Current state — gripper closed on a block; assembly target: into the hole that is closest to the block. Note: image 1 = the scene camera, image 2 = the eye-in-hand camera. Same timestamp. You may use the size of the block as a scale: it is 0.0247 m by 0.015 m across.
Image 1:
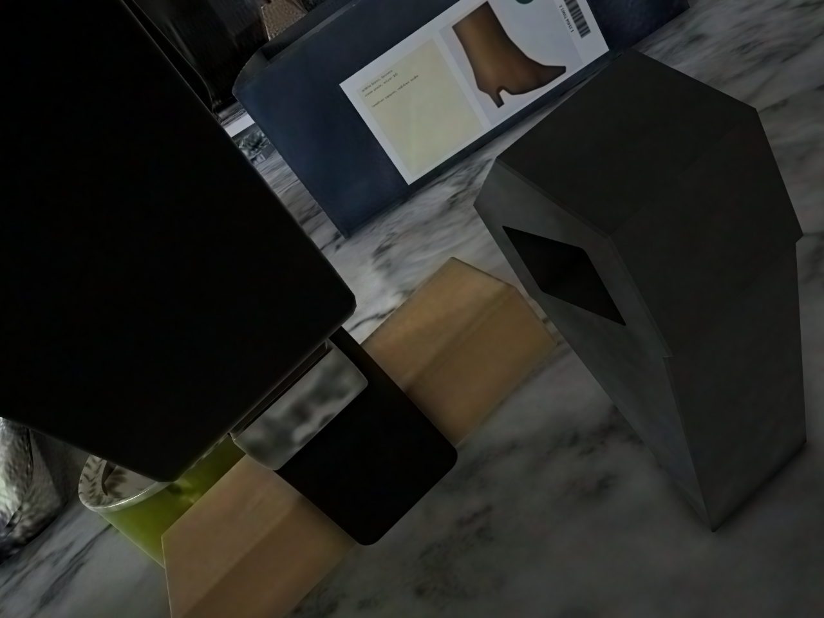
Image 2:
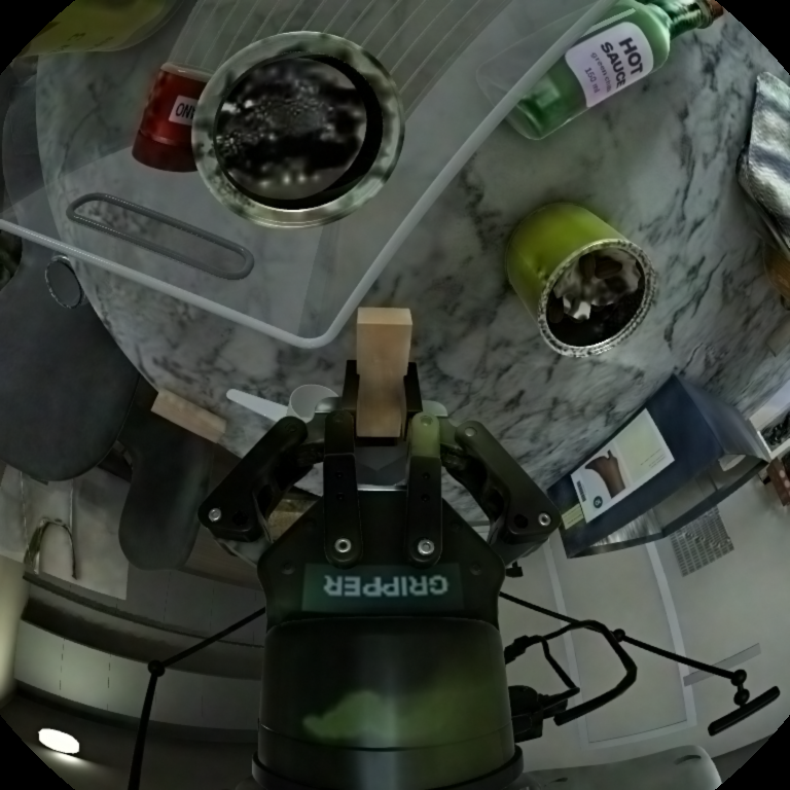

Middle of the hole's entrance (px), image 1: (560, 272)
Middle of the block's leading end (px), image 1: (503, 296)
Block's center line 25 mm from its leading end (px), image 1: (405, 392)
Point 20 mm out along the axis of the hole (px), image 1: (480, 342)
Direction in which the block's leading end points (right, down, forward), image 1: [0.72, -0.69, 0.10]
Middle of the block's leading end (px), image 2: (378, 427)
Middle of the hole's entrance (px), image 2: (374, 434)
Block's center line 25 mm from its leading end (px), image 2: (379, 396)
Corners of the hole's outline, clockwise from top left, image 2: (352, 423), (395, 423), (397, 446), (352, 447)
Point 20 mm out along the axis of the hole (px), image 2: (375, 414)
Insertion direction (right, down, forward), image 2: [-0.06, 0.68, 0.74]
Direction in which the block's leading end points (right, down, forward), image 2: [-0.07, 0.73, 0.68]
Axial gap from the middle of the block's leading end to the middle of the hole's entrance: 11.2 mm
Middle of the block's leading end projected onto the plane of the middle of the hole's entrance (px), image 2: (377, 438)
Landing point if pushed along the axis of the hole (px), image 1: (547, 258)
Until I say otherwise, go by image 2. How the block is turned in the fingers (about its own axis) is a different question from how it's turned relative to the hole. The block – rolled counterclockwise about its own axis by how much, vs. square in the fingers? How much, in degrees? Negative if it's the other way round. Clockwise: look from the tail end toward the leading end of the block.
1.4
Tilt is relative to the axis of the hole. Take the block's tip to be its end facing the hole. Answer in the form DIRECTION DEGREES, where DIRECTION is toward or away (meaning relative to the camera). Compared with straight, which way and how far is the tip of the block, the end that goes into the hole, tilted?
toward 4.7
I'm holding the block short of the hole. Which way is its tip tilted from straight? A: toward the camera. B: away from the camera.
A
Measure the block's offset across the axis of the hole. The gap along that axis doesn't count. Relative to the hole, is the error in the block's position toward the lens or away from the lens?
Toward the lens
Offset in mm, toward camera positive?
2.9 mm
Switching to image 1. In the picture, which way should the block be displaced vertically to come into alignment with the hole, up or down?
Down
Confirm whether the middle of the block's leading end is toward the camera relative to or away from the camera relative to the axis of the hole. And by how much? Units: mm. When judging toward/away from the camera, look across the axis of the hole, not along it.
Away, 0.1 mm
